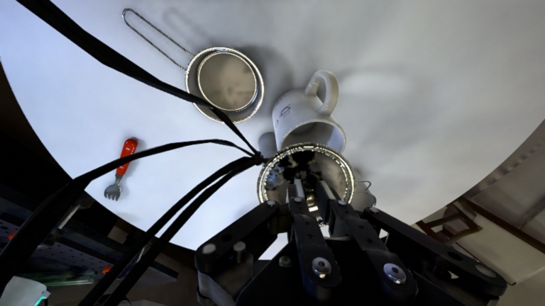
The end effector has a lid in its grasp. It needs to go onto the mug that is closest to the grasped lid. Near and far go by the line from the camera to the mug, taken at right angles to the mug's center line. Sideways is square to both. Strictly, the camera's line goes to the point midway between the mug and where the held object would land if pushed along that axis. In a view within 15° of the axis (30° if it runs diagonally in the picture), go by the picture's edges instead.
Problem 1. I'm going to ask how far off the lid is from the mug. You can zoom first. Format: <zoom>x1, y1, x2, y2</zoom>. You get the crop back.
<zoom>210, 90, 390, 270</zoom>
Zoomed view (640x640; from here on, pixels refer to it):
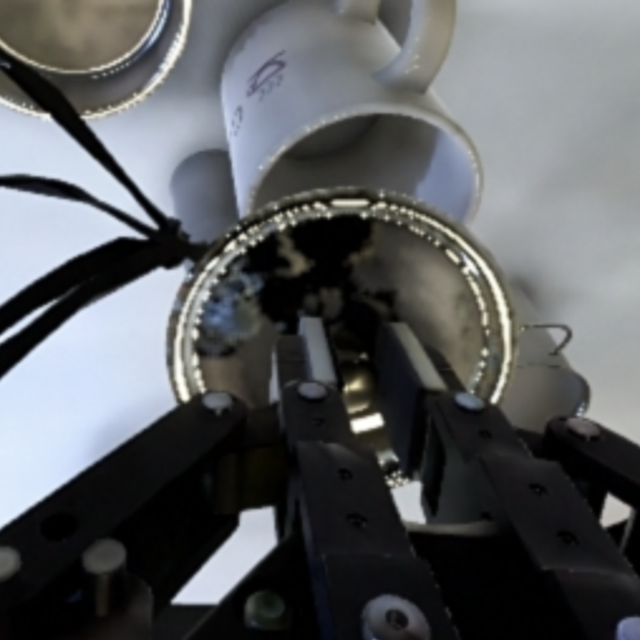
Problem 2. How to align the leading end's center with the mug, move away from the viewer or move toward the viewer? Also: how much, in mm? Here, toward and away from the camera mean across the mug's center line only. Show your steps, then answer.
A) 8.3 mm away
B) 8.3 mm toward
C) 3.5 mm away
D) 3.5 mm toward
Leading end at (337, 351), mug at (362, 213)
Gap along the axis ≈ 49.0 mm
Pushed straight on, it lands at (306, 240)
Its miss has a component of 7.8 px away from the viewer
Scale that way ≈ 2.21 px/mm
Offset = 7.8 / 2.21 = 3.5 mm
Answer: D
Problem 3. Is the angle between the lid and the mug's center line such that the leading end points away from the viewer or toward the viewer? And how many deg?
away, 21°
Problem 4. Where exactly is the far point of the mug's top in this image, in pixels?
(386, 292)
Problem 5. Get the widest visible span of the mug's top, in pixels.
250 px
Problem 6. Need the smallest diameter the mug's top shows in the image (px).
186 px
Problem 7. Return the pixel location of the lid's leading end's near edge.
(287, 218)
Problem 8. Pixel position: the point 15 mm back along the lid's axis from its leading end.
(346, 380)
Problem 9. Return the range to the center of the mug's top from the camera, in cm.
21.5 cm
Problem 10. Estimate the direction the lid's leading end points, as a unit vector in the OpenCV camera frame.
[0.03, -0.32, 0.95]
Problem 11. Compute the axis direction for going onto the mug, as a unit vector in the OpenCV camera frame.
[-0.08, -0.62, 0.78]
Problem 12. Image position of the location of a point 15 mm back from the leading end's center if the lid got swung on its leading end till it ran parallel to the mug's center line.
(350, 395)
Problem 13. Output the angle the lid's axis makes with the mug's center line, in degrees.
21°
